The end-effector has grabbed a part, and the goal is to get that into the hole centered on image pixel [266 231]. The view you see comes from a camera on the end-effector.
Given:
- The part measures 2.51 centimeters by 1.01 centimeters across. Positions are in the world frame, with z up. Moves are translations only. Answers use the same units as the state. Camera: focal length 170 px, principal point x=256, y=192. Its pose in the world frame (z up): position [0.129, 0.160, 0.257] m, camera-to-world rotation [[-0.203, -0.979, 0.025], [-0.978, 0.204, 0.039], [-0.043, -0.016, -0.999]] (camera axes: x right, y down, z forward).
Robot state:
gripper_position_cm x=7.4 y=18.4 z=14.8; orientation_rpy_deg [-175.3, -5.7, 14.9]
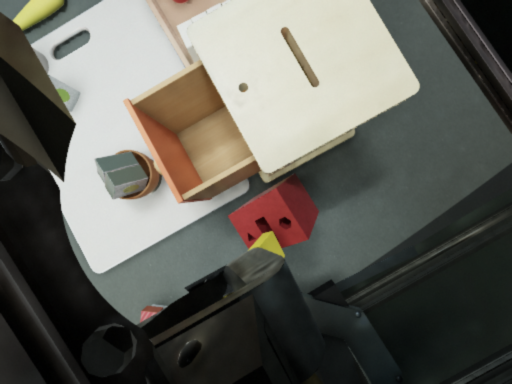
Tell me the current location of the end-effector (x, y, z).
x=7.4 y=18.4 z=14.8
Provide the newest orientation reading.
[-175.3, -5.7, 14.9]
